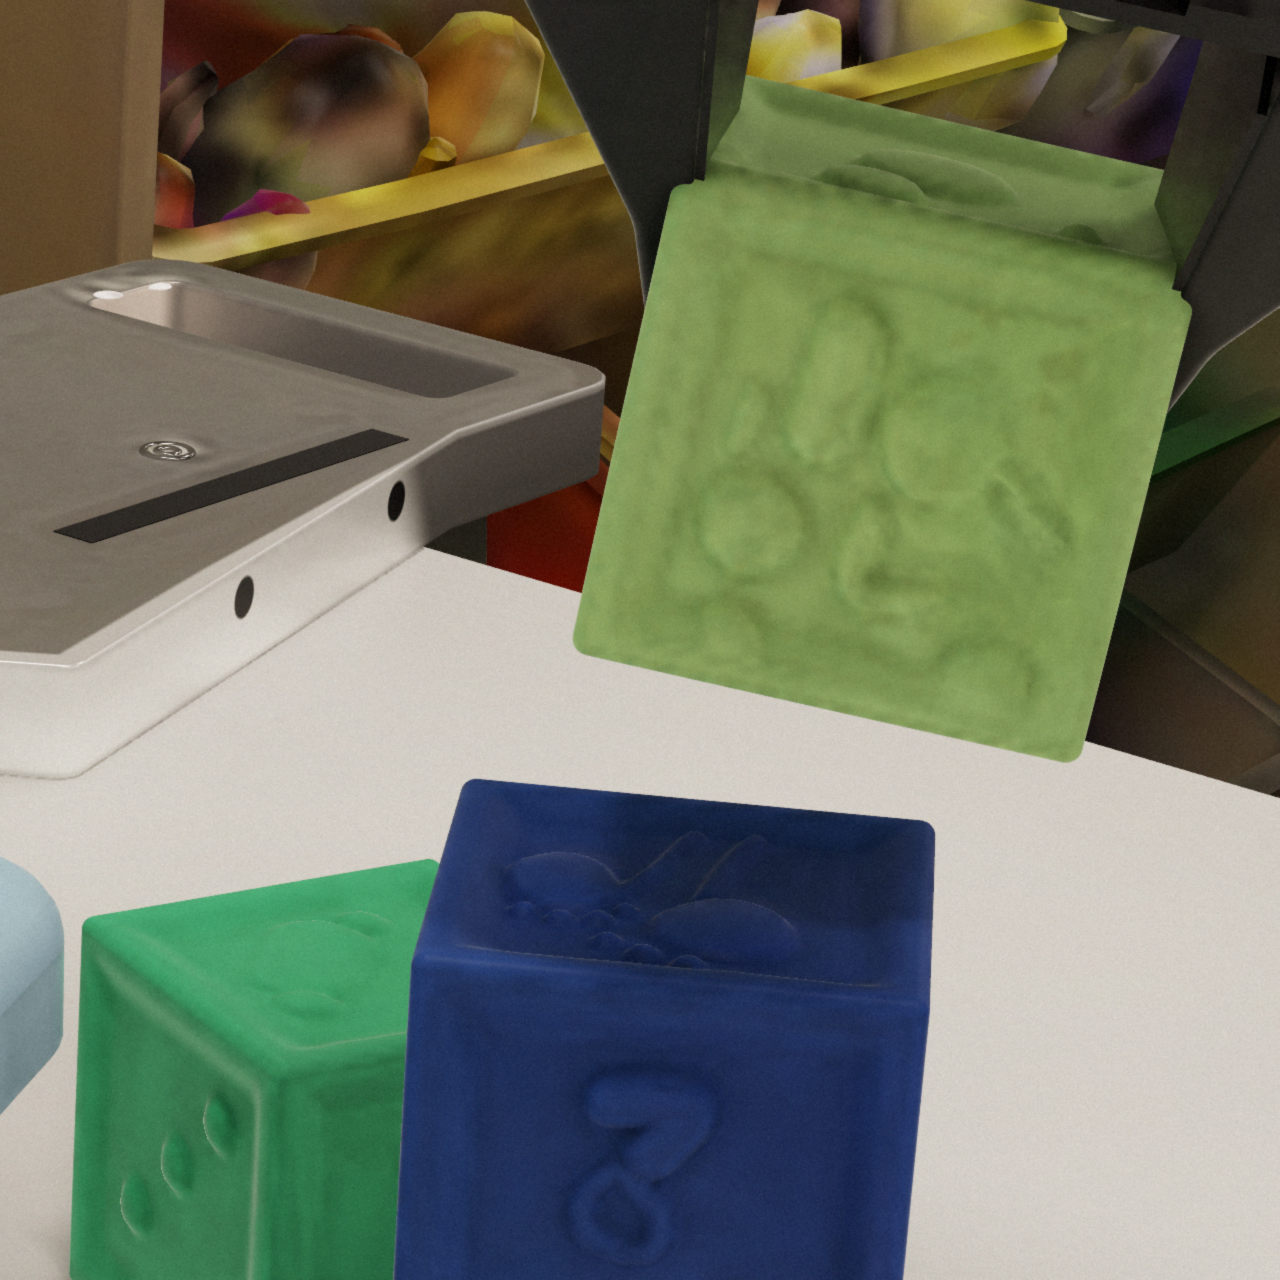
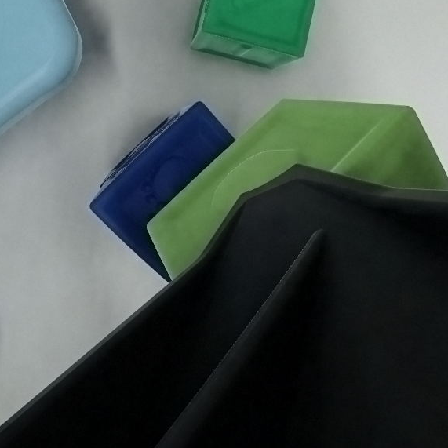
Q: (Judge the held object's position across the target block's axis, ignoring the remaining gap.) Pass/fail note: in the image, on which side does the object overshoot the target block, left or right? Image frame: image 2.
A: Right

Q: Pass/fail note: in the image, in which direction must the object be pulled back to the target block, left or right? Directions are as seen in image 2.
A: Left

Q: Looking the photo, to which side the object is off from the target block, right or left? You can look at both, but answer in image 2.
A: Right

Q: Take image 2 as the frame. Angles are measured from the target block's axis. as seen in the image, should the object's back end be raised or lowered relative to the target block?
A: it should be raised.

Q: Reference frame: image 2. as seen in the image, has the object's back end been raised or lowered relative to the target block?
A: it's been lowered.

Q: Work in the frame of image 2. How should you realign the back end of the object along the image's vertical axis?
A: Tilt it up

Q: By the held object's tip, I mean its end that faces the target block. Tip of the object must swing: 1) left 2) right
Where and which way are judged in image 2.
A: 2
